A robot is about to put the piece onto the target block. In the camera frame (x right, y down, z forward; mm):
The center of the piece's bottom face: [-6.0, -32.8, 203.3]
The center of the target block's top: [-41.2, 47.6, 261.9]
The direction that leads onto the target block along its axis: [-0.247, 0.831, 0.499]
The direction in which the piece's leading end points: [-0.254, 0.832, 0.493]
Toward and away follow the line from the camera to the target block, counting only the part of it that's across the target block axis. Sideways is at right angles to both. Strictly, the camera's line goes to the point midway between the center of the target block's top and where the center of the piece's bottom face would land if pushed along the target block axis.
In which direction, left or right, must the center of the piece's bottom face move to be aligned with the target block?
left
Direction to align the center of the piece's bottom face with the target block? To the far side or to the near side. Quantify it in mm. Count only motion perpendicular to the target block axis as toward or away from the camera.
far side, 8.4 mm
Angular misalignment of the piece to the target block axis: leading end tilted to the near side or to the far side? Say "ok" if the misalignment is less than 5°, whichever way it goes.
ok
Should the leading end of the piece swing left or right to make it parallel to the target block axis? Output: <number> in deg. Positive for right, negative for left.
0
